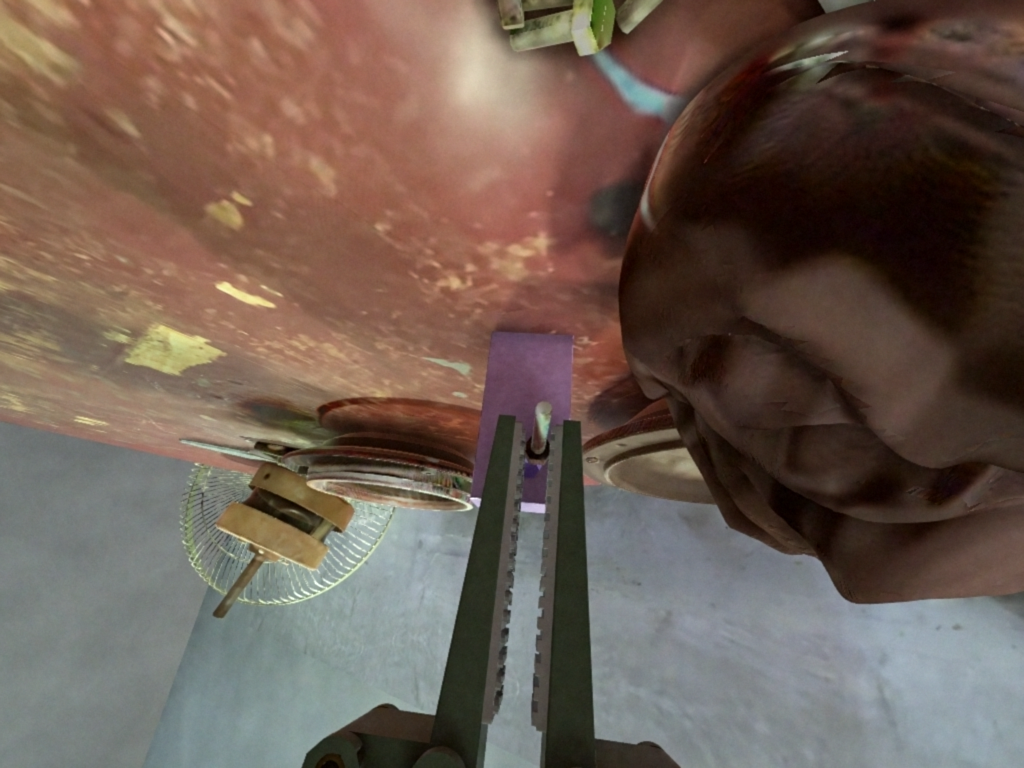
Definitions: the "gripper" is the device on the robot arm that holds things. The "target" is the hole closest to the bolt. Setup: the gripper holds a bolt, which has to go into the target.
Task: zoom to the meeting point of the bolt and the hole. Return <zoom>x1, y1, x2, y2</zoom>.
<zoom>470, 380, 590, 500</zoom>
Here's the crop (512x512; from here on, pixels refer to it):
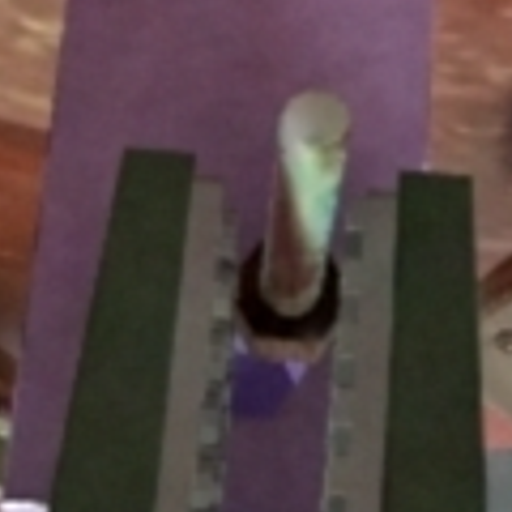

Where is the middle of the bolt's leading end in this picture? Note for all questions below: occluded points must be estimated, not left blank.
[286, 312]

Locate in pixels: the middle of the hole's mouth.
[245, 364]

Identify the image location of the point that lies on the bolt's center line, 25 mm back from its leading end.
[301, 133]

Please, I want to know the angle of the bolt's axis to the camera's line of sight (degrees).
25°

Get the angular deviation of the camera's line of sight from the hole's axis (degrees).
13°

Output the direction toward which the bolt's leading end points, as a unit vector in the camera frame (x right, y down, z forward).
[0.01, 0.57, 0.82]

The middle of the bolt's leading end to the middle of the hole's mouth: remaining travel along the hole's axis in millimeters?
Can't tell exactly when looking along the axis: about 19 to 36 mm. A look from the side would help.

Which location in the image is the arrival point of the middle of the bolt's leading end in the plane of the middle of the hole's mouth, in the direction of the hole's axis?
[288, 389]

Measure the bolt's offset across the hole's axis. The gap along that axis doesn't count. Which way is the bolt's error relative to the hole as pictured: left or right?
Right

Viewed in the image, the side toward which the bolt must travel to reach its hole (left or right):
Left

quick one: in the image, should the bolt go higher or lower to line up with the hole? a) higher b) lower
a

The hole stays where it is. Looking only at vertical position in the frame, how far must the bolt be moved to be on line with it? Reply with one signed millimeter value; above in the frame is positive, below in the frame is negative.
+2 mm

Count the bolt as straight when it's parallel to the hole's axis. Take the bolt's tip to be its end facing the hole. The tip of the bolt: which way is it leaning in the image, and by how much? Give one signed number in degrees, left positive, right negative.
3°

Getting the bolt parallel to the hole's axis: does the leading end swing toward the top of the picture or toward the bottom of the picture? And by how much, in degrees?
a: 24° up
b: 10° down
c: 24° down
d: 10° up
d

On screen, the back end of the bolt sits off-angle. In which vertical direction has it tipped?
Up
